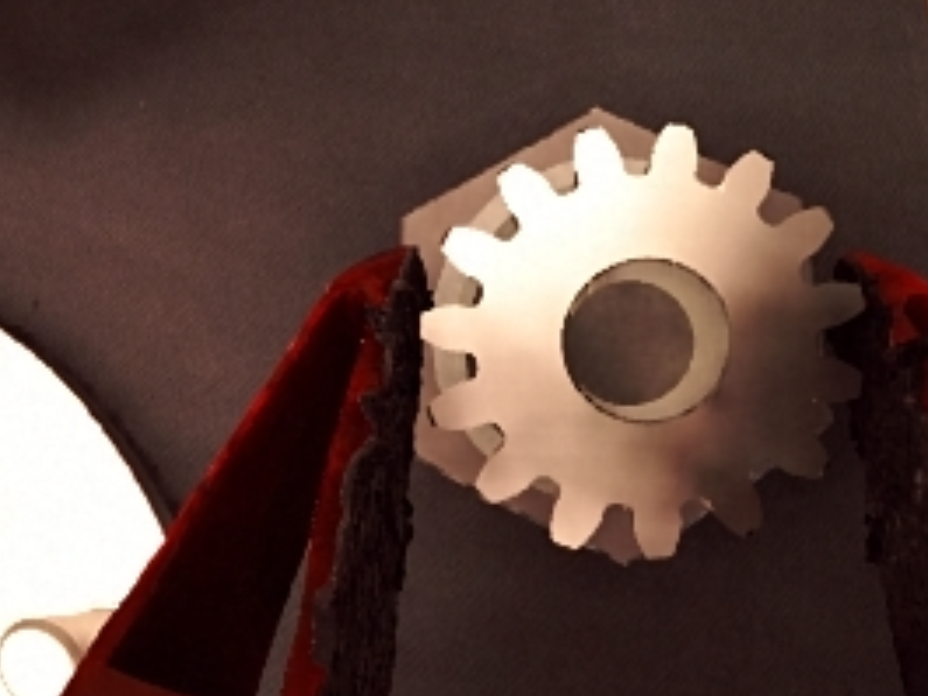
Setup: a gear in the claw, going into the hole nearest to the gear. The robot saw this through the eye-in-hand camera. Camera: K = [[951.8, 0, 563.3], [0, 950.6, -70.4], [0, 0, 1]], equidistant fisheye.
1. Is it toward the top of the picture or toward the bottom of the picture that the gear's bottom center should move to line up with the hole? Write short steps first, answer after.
Bottom at (629, 343), hole at (612, 324)
Gap along the axis ≈ 20.0 mm
Pushed straight in, it lands at (617, 368)
Its miss has a component of 44.4 px toward the bottom of the picture
Scale that way ≈ 6.96 px/mm
Offset = 44.4 / 6.96 = 6.4 mm
=> up
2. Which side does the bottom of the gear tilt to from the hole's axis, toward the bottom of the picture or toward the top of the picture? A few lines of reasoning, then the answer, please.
Bottom at (629, 343)
20 mm back along its center line: (643, 341)
If it were straight, that would be at (646, 307)
The difference has a component of 33.5 px toward the bottom of the picture
At about 9.86 px/mm, that's 33.5 / 9.86 = 3.4 mm
Its tail end leans asin(3.4 / 20) = 10° that way, so its bottom points toward the top of the picture
=> up
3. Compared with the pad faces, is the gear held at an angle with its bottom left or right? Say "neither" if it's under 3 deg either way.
neither
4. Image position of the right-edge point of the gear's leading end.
(807, 335)
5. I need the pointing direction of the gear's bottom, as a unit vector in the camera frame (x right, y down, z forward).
[0.00, 0.43, 0.90]
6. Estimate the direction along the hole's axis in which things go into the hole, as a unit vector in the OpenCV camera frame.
[-0.02, 0.58, 0.82]
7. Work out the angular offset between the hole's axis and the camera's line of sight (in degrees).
12 deg
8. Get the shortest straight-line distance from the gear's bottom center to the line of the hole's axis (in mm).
6.4 mm
